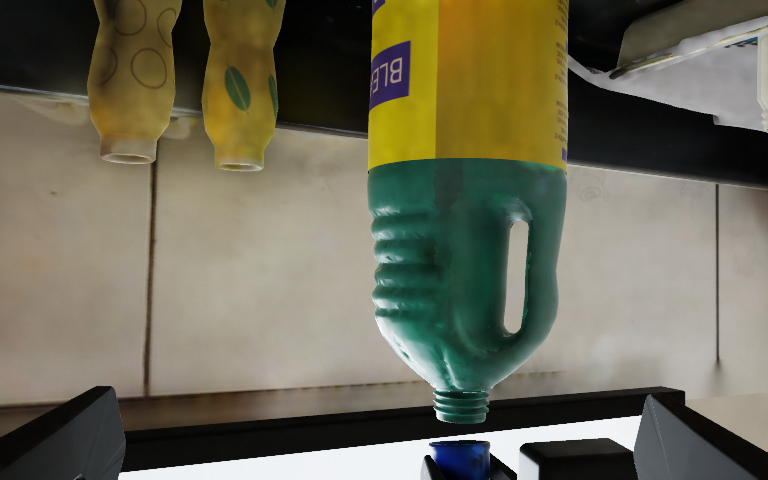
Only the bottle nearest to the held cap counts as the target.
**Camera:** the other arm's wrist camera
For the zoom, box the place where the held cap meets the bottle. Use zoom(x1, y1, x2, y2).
zoom(410, 380, 510, 480)
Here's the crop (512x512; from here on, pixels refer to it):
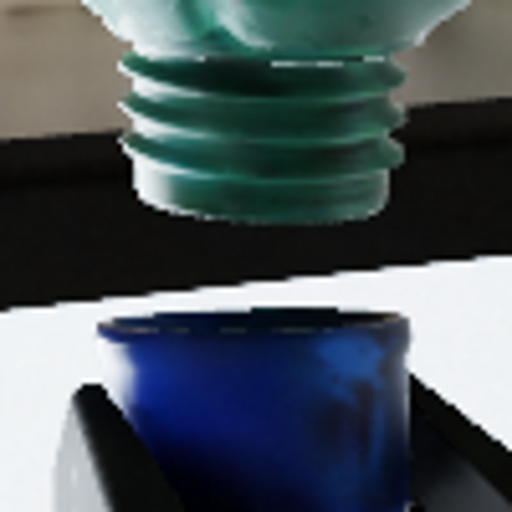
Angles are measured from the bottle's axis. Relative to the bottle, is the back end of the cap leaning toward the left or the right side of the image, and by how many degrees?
Toward the right side, 4 degrees
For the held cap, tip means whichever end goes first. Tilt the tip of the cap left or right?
Right
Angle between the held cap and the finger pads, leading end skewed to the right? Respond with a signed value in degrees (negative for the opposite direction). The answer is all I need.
0
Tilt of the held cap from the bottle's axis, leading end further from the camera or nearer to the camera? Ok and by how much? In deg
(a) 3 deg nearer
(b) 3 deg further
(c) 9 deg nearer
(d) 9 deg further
d
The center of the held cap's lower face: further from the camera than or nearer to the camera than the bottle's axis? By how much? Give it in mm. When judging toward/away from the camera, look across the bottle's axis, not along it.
Can't tell exactly from this view: somewhere between 6.0 mm nearer and 5.0 mm further. A closer look or another angle would help.
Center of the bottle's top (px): [261, 196]
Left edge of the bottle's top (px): [135, 190]
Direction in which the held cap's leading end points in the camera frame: [-0.03, -0.98, 0.22]
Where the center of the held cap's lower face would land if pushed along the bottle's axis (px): [254, 192]
